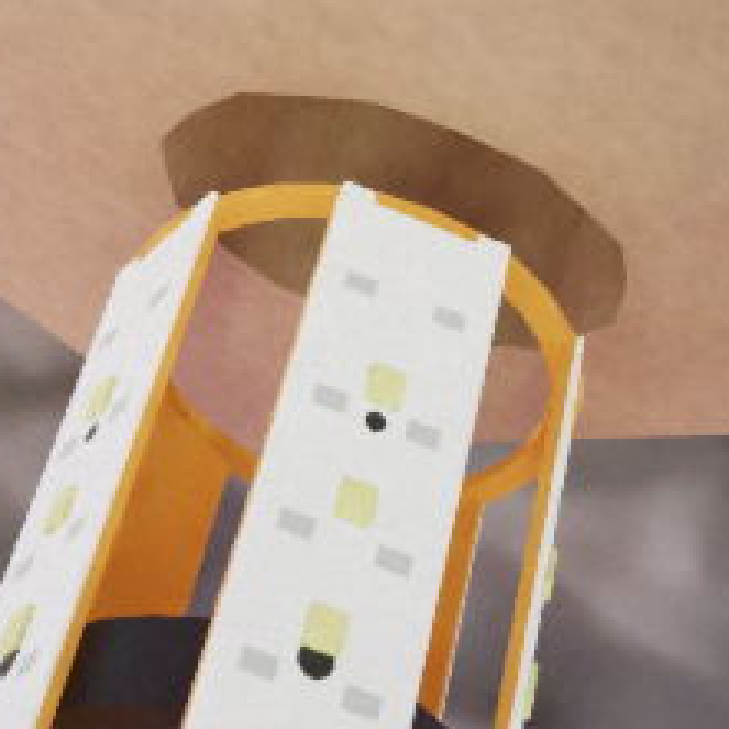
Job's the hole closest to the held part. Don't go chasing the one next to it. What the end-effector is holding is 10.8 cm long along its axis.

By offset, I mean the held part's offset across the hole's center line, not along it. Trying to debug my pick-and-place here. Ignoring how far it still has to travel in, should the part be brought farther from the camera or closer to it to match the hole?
Farther

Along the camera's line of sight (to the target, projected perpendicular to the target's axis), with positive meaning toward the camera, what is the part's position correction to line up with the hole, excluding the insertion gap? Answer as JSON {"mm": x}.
{"mm": -1.7}
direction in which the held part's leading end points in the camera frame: [0.22, -0.67, 0.71]
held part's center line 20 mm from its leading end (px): [297, 545]
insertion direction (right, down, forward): [0.31, -0.84, 0.45]
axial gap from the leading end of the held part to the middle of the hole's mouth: 13.0 mm

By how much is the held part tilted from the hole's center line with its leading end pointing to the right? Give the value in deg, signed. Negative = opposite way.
-3

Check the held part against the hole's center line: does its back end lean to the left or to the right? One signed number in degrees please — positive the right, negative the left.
3
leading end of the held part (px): [348, 354]

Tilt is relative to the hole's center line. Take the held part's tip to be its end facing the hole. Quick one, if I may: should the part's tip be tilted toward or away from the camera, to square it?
Toward

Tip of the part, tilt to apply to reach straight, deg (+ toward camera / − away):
18°
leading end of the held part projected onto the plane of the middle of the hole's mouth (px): [393, 221]
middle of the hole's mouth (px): [390, 229]
